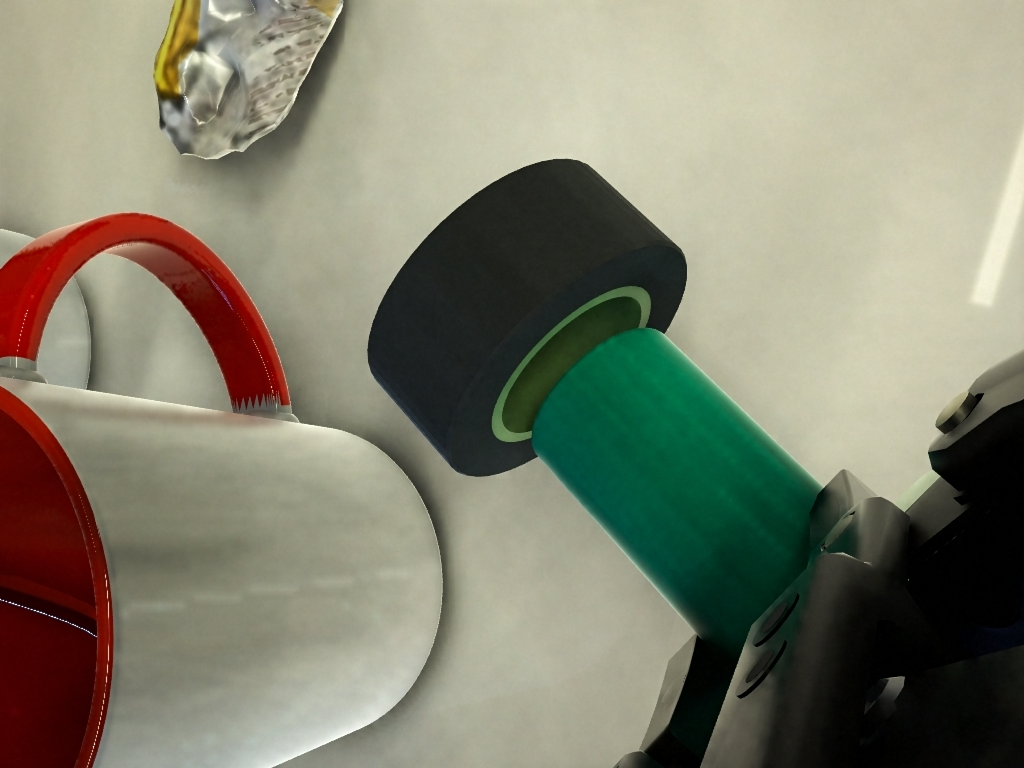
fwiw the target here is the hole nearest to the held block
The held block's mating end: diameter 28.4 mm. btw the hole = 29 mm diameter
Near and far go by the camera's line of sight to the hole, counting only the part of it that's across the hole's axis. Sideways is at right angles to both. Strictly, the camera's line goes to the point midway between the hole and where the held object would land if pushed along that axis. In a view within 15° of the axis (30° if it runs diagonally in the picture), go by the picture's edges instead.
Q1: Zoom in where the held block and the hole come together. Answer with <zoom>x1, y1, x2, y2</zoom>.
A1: <zoom>420, 280, 870, 730</zoom>
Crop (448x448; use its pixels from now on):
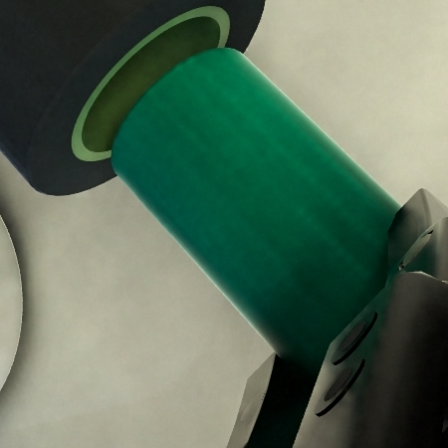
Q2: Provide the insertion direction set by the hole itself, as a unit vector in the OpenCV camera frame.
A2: [-0.63, -0.67, 0.39]
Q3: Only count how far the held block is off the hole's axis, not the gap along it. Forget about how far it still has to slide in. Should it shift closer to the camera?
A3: Yes
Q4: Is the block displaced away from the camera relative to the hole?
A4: Yes
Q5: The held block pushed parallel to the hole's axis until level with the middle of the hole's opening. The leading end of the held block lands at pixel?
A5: (161, 96)
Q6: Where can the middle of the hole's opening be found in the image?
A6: (152, 86)
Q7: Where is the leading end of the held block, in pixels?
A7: (177, 112)
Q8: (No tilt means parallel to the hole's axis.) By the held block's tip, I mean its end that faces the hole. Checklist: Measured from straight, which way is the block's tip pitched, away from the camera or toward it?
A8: The tip is pitched 6° away from the camera.
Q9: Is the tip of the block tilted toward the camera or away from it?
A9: away
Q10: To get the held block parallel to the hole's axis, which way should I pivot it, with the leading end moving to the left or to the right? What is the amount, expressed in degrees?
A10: 0°
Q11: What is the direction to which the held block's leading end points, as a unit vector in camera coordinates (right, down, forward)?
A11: [-0.59, -0.65, 0.49]
